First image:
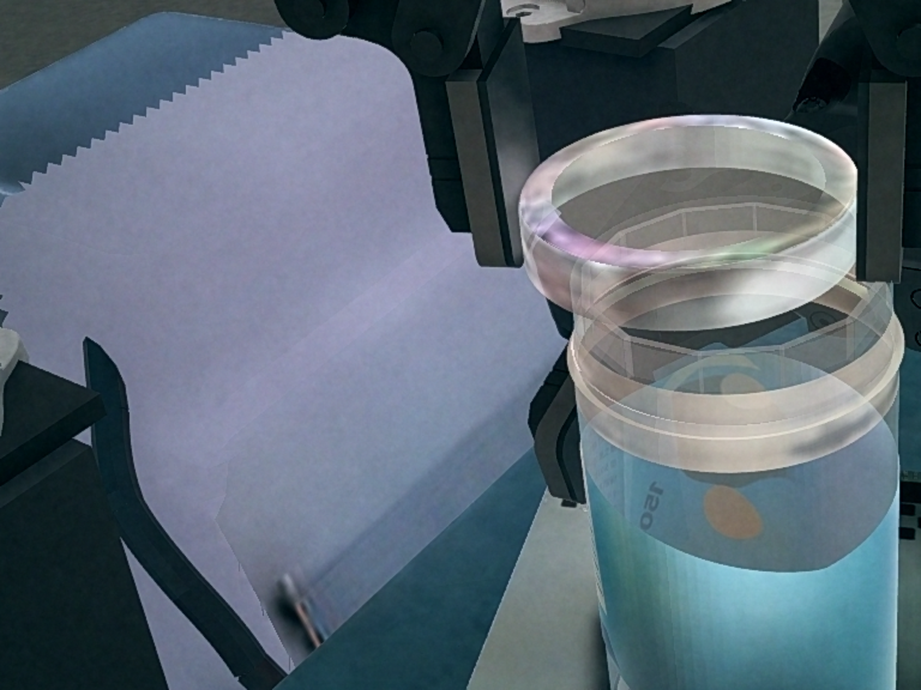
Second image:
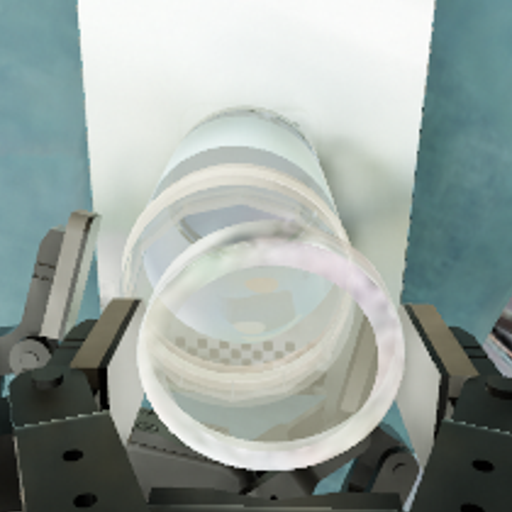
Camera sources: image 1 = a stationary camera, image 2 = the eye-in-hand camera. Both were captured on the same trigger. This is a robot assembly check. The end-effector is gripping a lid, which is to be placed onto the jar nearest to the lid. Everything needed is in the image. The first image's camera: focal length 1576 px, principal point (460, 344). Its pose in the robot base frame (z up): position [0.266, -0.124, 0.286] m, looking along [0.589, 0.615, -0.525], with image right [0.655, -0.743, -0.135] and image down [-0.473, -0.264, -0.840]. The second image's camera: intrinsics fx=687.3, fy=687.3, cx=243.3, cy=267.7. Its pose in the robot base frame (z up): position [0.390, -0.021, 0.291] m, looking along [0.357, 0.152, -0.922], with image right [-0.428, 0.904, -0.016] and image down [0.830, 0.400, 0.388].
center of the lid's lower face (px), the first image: (689, 242)
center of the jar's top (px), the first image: (728, 275)
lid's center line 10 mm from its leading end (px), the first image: (686, 188)
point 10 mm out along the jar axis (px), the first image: (725, 220)
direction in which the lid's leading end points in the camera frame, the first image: [0.13, 0.84, 0.53]
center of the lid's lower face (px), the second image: (270, 339)
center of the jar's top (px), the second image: (236, 303)
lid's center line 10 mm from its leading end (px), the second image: (270, 362)
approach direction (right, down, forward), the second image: [0.02, -0.39, 0.92]
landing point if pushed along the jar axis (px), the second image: (270, 336)
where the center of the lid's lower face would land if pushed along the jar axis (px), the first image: (689, 250)
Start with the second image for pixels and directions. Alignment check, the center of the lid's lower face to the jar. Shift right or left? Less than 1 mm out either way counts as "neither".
left
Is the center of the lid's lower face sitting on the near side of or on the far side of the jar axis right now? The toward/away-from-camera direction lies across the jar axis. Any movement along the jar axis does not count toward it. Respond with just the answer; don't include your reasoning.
far side
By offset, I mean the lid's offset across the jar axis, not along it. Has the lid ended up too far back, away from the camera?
Yes
